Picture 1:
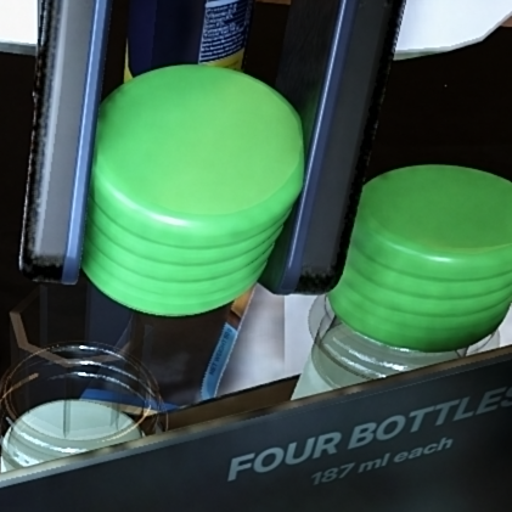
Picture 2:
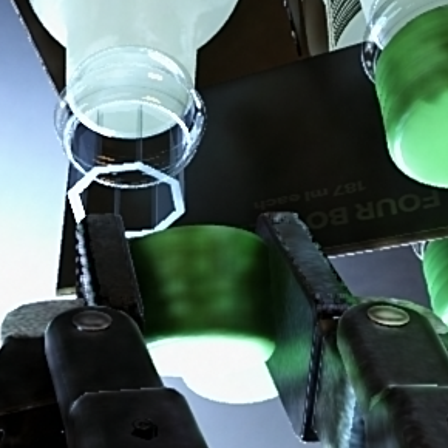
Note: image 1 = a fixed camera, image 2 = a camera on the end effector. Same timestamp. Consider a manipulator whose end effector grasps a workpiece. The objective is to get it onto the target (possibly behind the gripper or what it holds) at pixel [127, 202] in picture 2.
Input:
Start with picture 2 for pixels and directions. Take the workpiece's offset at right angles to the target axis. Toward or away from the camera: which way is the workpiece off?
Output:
Toward the camera
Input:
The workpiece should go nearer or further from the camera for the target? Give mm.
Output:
Further, 0.9 mm.
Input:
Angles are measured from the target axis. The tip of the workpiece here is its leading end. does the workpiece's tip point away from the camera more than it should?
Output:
no
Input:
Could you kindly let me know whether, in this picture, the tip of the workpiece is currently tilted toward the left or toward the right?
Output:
The tip is tilted toward the left.
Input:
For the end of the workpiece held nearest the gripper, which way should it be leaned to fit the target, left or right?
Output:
left
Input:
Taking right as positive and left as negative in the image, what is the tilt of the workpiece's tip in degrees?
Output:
-3°
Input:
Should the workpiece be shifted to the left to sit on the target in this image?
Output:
Yes
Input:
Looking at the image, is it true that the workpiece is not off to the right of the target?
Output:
No
